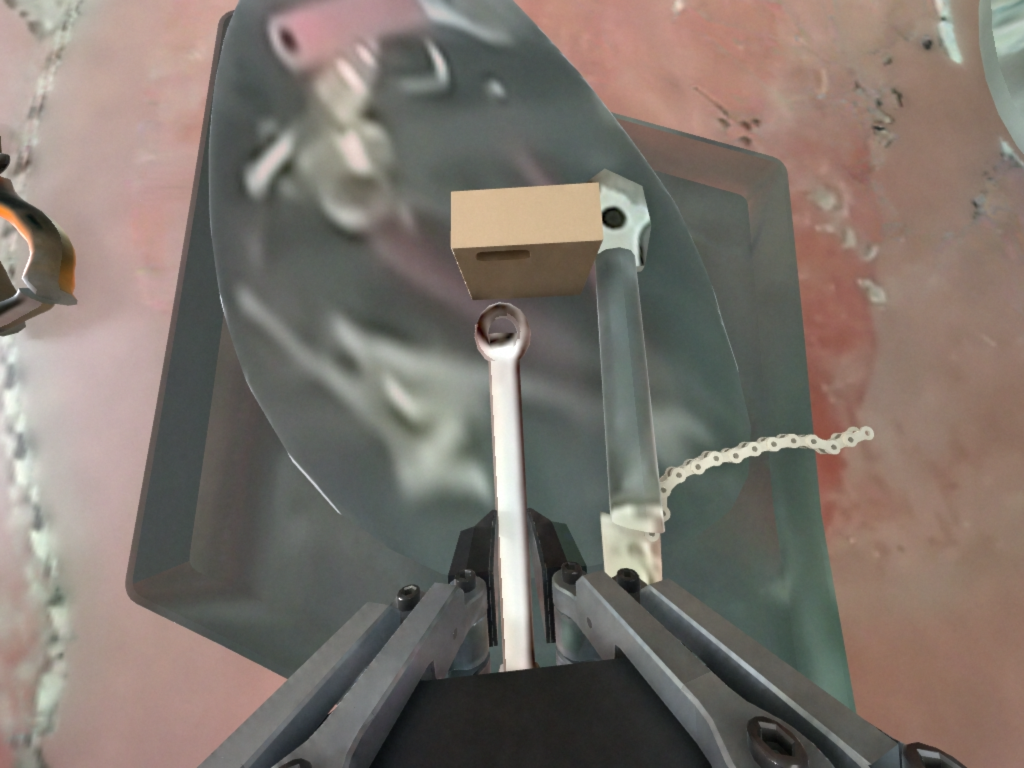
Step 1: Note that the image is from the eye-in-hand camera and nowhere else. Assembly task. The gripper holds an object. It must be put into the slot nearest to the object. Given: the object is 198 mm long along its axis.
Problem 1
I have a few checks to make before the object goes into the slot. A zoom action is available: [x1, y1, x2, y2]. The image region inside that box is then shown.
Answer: [330, 160, 680, 510]
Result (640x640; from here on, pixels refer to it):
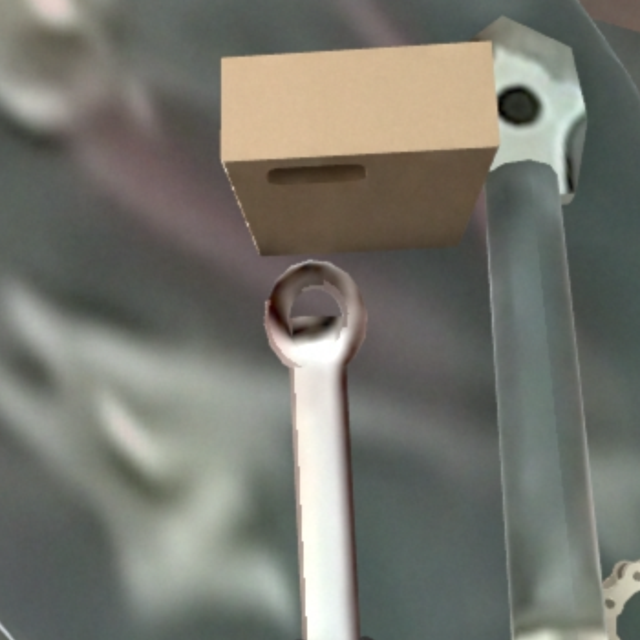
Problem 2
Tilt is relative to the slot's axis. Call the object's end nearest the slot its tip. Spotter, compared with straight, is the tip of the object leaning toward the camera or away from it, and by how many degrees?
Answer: Toward the camera, 9°
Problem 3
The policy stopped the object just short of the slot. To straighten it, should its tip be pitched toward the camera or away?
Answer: Its tip should be pitched away from the camera.
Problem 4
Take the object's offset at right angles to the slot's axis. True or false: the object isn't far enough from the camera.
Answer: True
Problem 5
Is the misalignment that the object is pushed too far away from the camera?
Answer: No
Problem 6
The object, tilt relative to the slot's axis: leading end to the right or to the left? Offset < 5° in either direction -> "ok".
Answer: ok
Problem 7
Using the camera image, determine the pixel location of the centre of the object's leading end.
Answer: (311, 259)
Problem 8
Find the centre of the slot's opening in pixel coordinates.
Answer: (316, 174)
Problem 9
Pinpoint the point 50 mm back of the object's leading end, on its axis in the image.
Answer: (320, 455)
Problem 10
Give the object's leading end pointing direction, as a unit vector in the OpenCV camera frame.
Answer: [-0.05, -1.00, 0.01]
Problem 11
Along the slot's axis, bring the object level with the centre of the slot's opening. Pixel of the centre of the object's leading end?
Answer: (309, 166)
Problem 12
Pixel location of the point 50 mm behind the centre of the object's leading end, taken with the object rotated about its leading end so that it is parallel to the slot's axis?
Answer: (316, 456)
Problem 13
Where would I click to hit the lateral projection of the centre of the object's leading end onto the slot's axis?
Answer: (318, 265)
